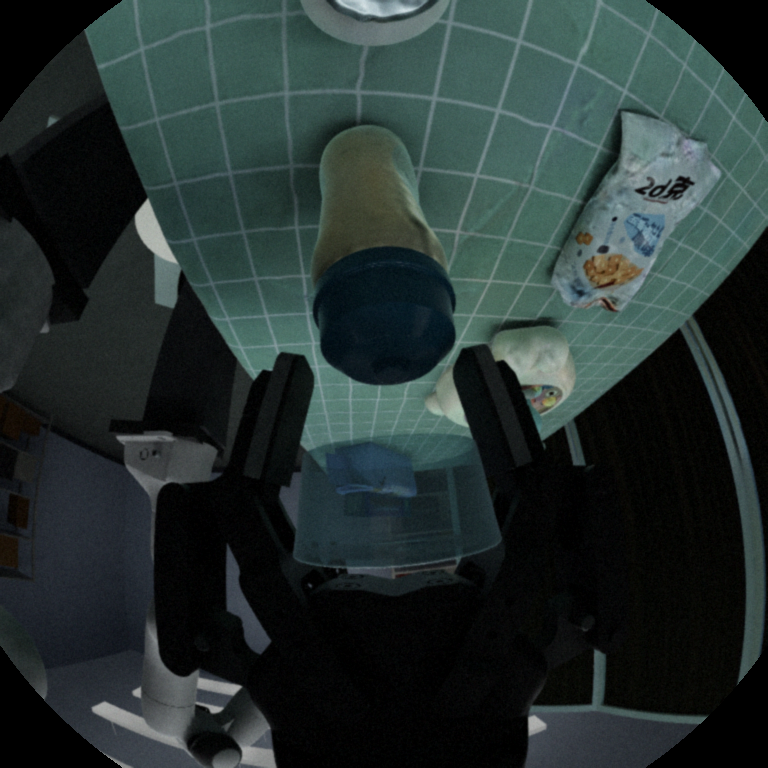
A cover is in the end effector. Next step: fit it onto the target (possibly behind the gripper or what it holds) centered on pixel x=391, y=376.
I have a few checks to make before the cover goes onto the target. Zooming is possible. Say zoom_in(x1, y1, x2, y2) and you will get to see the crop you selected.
zoom_in(310, 300, 600, 590)
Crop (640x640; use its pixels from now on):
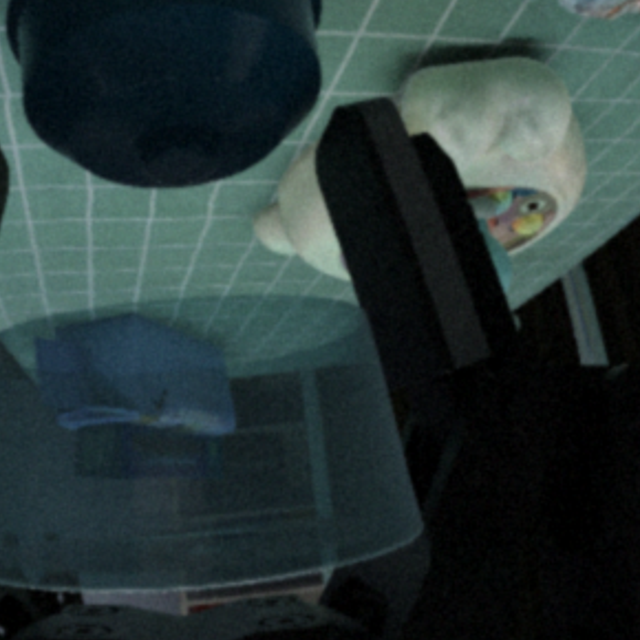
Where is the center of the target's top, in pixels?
(180, 168)
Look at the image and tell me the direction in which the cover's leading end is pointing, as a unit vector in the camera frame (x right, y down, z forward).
[-0.07, -0.92, 0.39]
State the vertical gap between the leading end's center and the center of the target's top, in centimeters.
2.3 cm
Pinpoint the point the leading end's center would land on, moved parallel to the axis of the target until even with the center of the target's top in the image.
(162, 178)
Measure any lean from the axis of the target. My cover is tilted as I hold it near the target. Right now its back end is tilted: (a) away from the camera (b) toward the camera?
a
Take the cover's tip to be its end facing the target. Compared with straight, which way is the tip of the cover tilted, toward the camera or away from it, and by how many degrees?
Toward the camera, 4°
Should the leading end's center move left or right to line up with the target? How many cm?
Right, 0.3 cm
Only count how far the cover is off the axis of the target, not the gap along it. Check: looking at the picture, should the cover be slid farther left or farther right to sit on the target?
Farther right
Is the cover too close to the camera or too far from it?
Too far
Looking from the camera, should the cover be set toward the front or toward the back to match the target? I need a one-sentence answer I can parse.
It should be set toward the front.
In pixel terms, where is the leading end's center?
(176, 344)
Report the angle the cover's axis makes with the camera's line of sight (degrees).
80°
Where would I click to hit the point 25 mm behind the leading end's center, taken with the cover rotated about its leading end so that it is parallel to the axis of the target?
(193, 544)
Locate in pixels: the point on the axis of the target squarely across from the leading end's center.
(196, 337)
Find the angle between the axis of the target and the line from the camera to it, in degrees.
62°
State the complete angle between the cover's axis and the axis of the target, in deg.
4°
